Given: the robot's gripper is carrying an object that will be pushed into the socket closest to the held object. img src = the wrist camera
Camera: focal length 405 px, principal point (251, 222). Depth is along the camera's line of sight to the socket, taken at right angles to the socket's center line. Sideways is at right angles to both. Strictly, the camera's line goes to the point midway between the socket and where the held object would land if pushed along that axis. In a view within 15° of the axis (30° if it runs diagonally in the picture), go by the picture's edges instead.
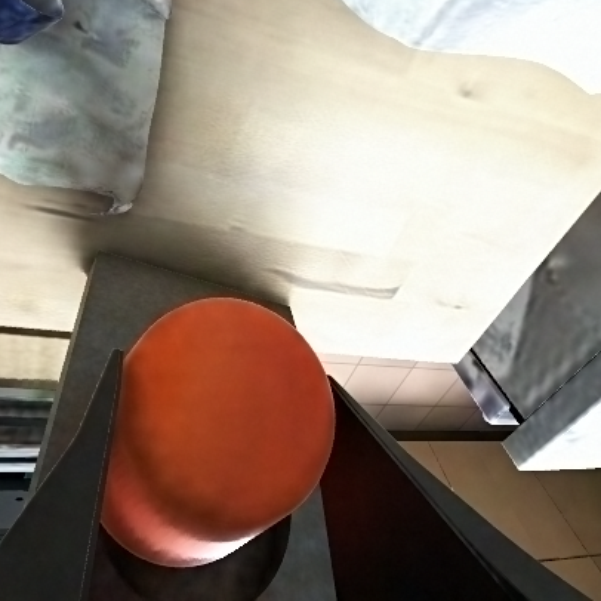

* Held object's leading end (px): (190, 435)
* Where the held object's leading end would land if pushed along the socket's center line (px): (178, 451)
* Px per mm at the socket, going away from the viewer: 2.6
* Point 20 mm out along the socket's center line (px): (224, 448)
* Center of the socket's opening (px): (200, 477)
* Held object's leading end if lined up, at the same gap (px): (213, 461)
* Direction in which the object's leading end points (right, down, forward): [-0.33, 0.66, 0.67]

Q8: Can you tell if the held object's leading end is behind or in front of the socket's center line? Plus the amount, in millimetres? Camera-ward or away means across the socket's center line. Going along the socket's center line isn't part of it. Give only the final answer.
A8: Behind, 0.8 mm

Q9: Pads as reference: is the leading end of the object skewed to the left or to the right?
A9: Right

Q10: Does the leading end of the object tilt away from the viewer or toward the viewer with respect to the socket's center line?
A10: Away
